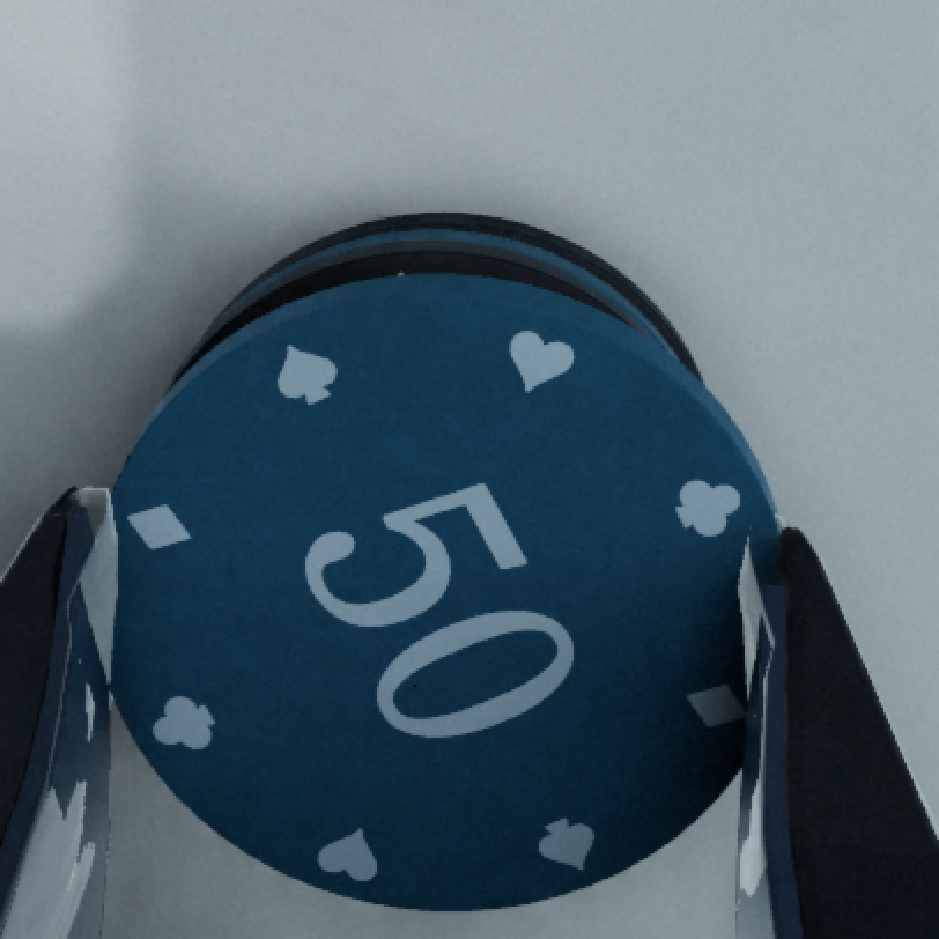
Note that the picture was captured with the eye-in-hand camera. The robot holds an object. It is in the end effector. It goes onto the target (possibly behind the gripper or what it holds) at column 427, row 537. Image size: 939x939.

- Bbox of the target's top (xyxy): [125, 254, 724, 805]
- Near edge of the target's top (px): [423, 249]
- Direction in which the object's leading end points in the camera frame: [0.02, -0.31, 0.95]
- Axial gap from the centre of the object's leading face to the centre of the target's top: 19.6 mm
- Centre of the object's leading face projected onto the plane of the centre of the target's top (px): [442, 460]
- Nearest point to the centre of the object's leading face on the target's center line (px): [427, 677]
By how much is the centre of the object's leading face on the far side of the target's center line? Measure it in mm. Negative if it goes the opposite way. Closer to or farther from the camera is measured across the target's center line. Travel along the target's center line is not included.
-5.3
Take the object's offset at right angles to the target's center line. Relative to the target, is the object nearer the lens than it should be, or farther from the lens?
Nearer
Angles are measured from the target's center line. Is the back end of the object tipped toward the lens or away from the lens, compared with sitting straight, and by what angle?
Away from the lens, 5°
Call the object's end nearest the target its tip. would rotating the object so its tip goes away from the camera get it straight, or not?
yes
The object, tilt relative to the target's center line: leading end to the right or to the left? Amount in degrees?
5 deg right
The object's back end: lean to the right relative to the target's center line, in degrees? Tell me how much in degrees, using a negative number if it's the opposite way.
-5
